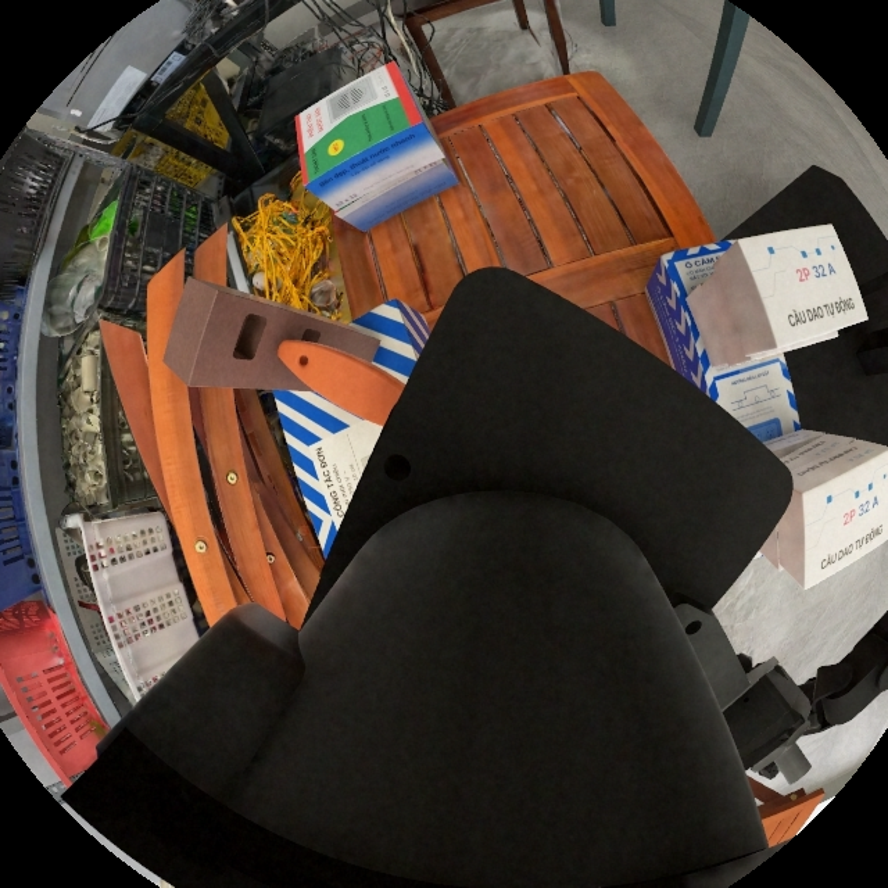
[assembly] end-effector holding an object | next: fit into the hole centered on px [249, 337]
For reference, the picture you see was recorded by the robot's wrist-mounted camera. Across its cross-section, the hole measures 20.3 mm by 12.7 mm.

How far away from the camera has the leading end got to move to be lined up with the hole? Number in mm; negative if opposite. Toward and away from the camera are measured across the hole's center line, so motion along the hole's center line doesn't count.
-18.0
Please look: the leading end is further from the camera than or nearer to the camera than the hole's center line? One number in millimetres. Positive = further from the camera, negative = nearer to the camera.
18.0
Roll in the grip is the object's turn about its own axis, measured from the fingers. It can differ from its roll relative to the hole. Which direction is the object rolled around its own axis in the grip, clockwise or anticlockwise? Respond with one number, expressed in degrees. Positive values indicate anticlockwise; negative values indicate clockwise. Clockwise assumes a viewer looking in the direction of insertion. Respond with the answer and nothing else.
0
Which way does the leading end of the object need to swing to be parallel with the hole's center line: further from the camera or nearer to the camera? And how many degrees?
15 degrees further
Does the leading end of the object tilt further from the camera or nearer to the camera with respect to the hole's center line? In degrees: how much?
15 degrees nearer
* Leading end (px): [282, 346]
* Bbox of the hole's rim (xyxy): [231, 312, 268, 360]
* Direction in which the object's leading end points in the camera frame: [-0.88, -0.47, 0.02]
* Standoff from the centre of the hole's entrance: 2.7 mm
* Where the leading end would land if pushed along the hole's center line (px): [278, 345]
